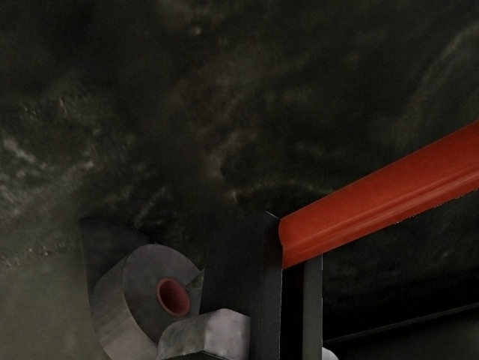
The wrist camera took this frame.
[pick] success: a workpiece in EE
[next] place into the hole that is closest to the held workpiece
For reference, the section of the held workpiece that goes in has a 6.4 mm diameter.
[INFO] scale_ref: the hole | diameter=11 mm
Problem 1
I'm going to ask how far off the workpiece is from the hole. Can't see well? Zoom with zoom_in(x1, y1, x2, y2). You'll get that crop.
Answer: zoom_in(140, 250, 240, 350)
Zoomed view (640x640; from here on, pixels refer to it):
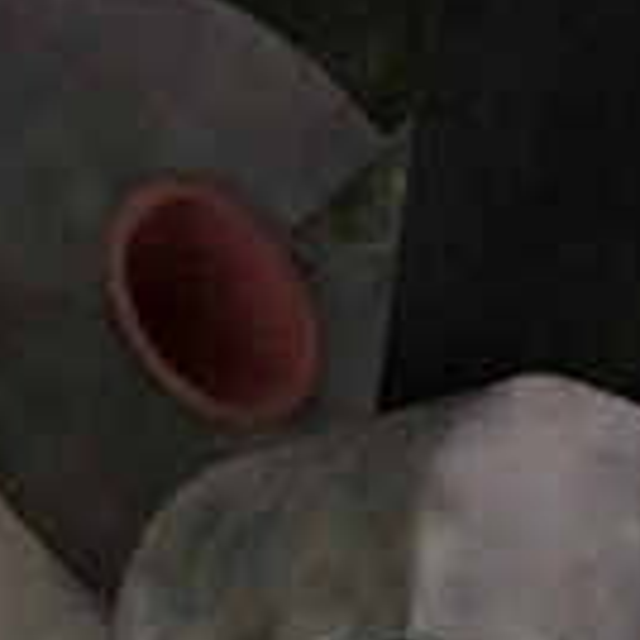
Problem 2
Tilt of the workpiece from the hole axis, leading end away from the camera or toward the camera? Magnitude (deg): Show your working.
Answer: Leading end at (297, 243)
10 mm back along its center line: (433, 181)
If it were straight, that would be at (436, 141)
The difference has a component of 21.4 px toward the camera
At about 12.96 px/mm, that's 21.4 / 12.96 = 1.7 mm
Its rear end leans asin(1.7 / 10) = 10° that way, so its leading end points away from the camera
=> Away, 10°
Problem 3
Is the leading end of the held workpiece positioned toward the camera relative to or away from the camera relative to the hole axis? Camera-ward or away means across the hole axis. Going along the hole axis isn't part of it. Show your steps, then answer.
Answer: Leading end at (297, 243), hole at (215, 300)
Gap along the axis ≈ 7.6 mm
Pushed straight in, it lands at (196, 318)
Its miss has a component of 25.6 px toward the camera
Scale that way ≈ 13.73 px/mm
Offset = 25.6 / 13.73 = 1.9 mm
=> Toward
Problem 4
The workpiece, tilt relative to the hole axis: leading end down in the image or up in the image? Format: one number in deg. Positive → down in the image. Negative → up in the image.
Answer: -8
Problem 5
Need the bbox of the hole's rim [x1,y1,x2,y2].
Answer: [125, 200, 301, 404]
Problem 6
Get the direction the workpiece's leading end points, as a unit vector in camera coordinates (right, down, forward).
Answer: [-0.69, 0.41, 0.60]
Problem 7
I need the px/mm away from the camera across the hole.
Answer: 13.6
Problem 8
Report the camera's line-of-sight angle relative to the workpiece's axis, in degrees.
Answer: 42°
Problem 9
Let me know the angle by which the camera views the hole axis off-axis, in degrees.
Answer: 50°
